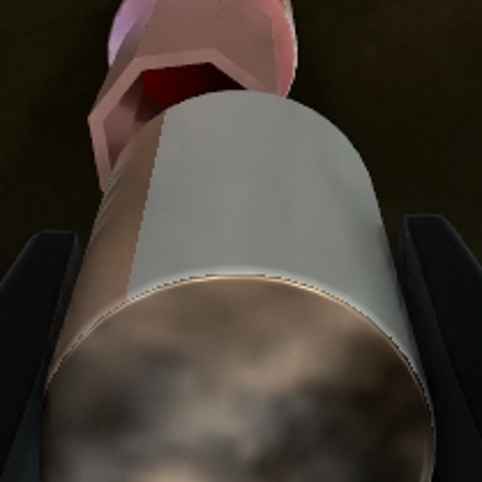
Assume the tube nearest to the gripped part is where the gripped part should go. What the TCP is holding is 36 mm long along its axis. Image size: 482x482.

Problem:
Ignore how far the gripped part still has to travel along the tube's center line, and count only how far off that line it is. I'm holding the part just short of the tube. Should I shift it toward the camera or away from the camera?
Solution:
I should shift it toward the camera.
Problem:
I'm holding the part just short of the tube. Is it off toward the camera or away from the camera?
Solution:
It's off away from the camera.
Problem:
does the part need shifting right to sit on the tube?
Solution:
no
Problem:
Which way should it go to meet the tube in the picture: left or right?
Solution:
Left
